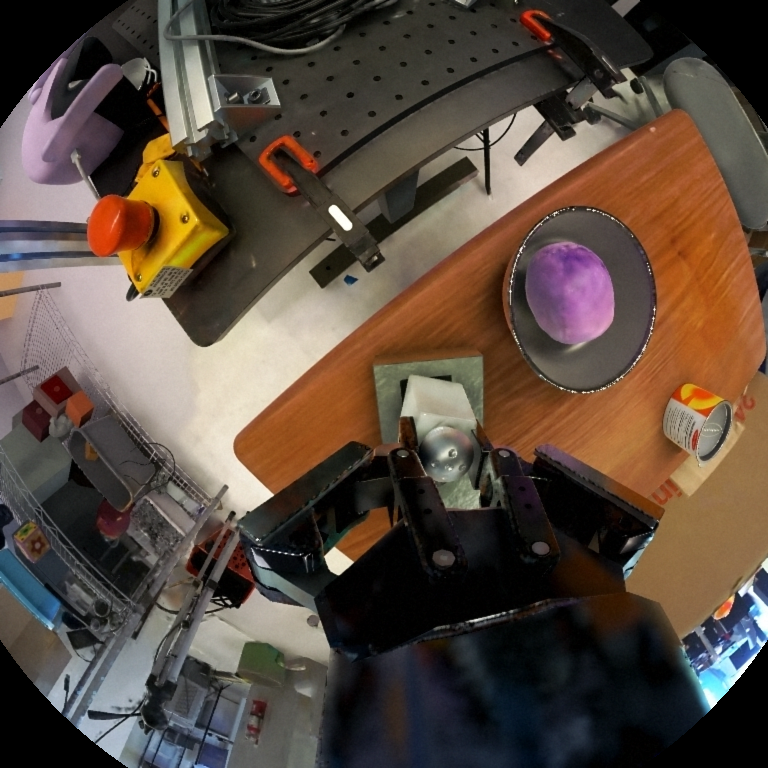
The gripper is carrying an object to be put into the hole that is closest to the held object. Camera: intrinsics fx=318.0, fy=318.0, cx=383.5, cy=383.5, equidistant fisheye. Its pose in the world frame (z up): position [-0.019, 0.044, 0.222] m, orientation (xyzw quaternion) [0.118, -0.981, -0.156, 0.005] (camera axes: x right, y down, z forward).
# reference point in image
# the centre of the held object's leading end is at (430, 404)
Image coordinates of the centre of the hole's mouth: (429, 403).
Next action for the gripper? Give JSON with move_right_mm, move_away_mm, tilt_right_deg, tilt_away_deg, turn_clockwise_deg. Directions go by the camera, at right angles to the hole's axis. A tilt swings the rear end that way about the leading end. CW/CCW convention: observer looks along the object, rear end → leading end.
{"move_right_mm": -0.4, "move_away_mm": -0.3, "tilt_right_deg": 0, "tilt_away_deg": 1, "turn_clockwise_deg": -16}
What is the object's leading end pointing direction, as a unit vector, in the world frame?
[-0.01, 0.02, -1.00]
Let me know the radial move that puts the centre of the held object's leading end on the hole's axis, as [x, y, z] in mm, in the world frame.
[0.5, -0.1, 0.0]
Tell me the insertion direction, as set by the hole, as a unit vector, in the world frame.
[0.00, 0.00, -1.00]
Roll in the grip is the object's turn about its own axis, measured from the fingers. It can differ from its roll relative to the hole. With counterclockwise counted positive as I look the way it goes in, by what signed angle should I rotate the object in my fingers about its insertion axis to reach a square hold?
8.5°
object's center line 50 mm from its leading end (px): (440, 438)
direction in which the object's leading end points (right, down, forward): [0.03, -0.28, 0.96]
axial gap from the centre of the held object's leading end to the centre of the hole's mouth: 0.7 mm
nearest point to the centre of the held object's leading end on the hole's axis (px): (429, 403)
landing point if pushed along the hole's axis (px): (430, 403)
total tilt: 1.5°
